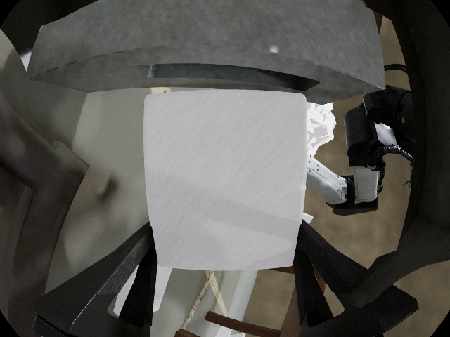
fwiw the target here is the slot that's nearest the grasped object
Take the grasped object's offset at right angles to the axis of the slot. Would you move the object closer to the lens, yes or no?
Yes

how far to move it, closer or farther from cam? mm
closer, 10.2 mm

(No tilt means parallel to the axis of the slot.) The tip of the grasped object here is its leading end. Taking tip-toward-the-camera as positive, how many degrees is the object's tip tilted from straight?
-4 degrees

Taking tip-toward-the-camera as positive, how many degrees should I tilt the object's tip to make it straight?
4 degrees

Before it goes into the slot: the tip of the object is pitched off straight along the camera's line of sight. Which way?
Away from the lens

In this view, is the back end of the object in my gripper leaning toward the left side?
No

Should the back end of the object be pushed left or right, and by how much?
Left, 5°

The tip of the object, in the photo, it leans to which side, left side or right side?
left
